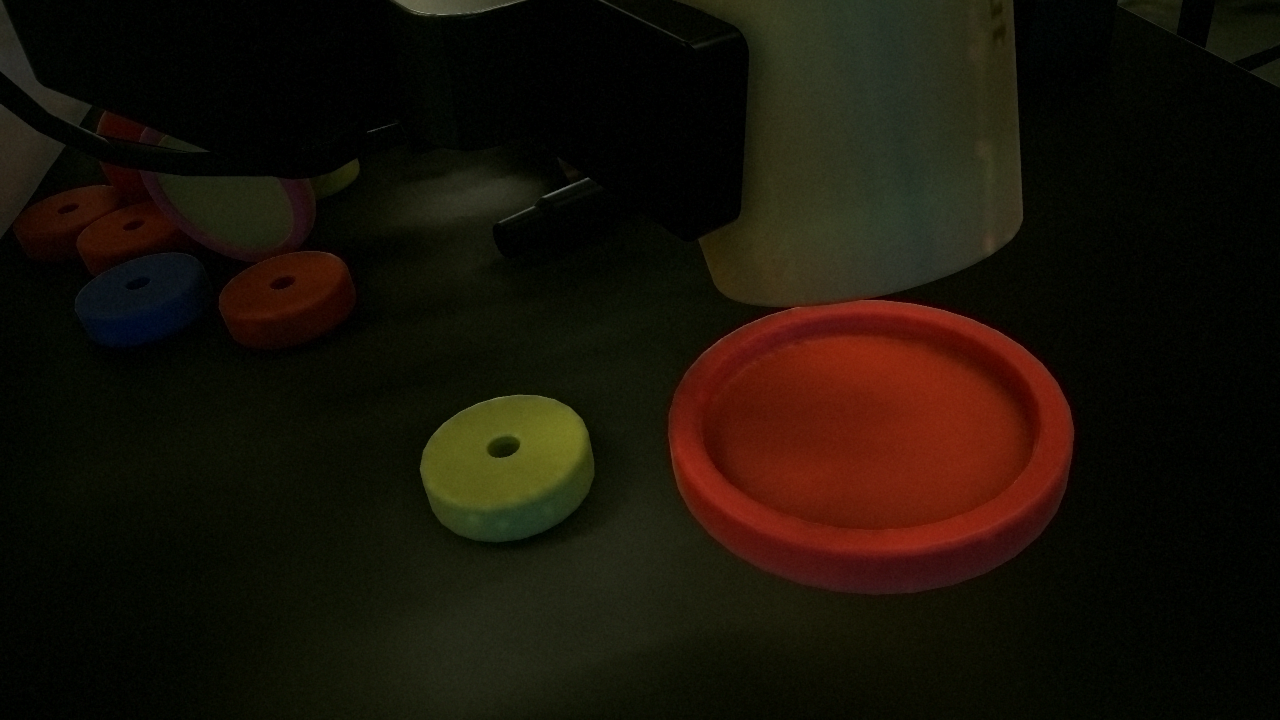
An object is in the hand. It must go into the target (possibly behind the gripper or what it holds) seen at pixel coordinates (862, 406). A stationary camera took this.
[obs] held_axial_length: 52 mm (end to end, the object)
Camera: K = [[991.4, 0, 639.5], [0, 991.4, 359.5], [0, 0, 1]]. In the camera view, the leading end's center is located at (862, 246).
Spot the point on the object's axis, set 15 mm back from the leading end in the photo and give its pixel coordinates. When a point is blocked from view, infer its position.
(837, 127)

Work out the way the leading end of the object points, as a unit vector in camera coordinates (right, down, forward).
[0.27, 0.89, 0.36]

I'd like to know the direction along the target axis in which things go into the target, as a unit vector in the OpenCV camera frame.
[0.12, 0.80, 0.59]

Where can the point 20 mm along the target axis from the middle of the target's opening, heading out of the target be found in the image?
(864, 284)

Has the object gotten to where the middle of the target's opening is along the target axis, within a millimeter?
no

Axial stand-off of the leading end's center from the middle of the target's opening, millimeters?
25.4 mm

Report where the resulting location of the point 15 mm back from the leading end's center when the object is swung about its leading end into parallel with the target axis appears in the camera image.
(863, 133)

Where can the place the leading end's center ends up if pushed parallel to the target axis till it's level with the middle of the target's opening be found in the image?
(860, 405)

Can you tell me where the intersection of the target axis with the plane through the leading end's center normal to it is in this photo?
(864, 247)

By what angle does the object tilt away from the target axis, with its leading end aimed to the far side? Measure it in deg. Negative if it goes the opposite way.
-12.4

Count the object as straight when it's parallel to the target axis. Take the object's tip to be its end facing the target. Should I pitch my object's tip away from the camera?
Yes.

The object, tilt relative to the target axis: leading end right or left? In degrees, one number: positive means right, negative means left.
11.4

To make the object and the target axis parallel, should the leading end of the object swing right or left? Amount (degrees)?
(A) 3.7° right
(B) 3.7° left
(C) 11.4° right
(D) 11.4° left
D
